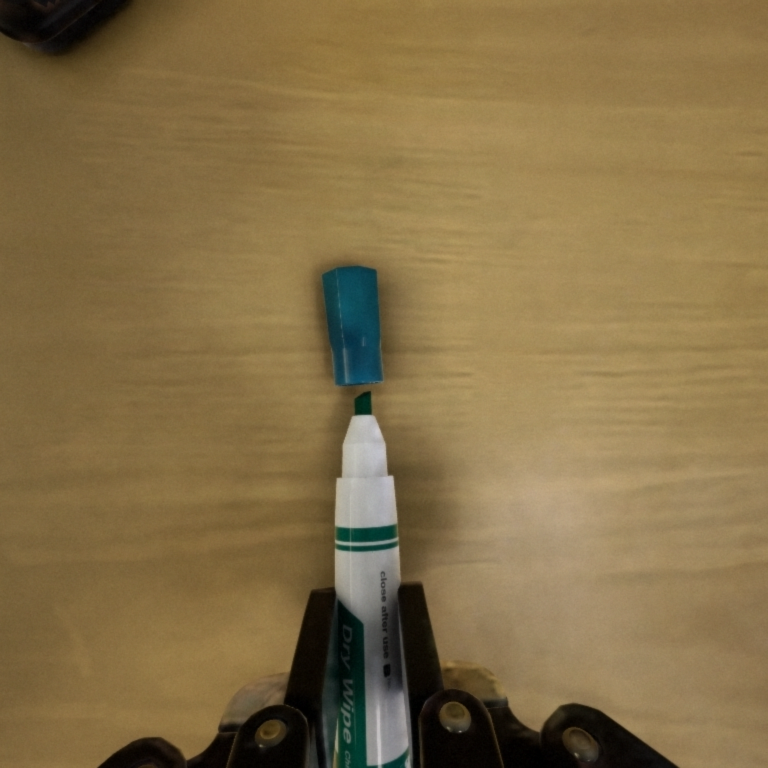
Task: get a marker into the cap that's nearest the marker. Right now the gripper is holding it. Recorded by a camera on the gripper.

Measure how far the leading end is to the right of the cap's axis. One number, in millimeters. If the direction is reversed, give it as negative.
1.3
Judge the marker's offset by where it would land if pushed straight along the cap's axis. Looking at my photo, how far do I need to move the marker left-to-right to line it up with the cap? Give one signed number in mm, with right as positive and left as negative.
-1.3 mm
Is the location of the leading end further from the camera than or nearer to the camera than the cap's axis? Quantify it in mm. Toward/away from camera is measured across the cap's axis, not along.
Hard to tell from this view: somewhere between 12.0 mm nearer and 18.0 mm further. I'd look again from closer, or from another side.
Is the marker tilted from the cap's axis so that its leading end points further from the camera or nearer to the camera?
Further
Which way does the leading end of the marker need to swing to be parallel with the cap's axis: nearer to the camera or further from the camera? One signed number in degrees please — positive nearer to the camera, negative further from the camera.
9.1
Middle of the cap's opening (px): [359, 384]
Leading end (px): [364, 390]
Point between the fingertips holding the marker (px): [368, 617]
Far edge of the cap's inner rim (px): [359, 384]
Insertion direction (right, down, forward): [-0.09, -1.00, 0.04]
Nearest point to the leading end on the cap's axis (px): [360, 391]
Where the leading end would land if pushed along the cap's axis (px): [363, 383]
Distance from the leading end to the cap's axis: 2.3 mm
